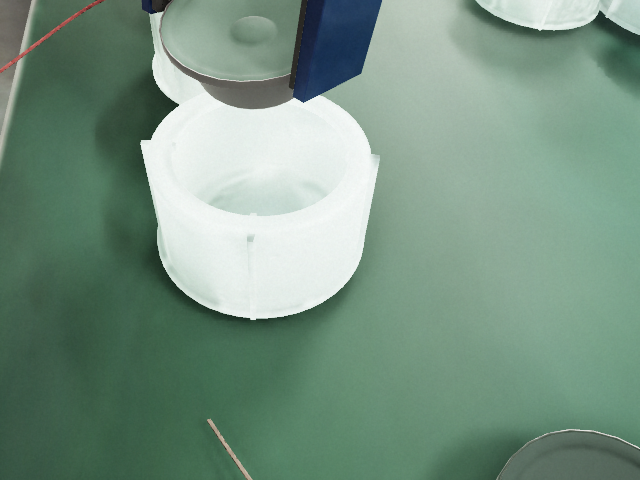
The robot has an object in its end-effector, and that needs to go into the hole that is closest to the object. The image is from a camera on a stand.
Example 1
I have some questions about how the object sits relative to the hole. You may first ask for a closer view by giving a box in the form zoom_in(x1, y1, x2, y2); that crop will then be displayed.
zoom_in(100, 0, 420, 320)
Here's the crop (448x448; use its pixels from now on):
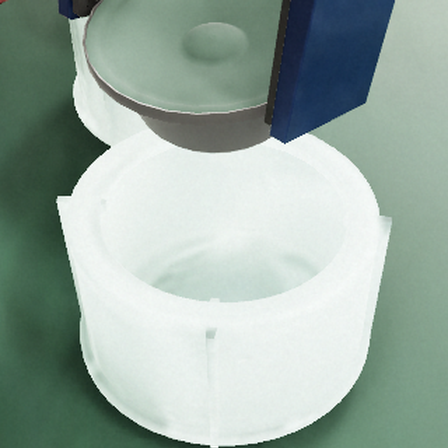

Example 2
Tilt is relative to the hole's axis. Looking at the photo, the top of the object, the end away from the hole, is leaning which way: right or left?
left

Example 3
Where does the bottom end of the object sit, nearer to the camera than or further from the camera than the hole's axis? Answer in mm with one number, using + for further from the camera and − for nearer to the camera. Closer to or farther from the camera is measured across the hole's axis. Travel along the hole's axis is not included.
28.9

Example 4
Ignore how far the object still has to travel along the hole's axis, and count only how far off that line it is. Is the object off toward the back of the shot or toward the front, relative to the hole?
Toward the back

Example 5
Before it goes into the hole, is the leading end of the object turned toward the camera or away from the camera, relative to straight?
away
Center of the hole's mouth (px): (225, 208)
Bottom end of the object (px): (220, 104)
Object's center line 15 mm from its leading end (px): (214, 47)
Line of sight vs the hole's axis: 48 degrees
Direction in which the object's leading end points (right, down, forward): [0.00, 0.56, 0.83]
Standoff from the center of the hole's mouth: 4.1 mm
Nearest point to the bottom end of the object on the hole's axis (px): (225, 192)
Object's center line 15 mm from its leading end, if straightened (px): (219, 43)
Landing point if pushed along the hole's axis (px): (220, 120)
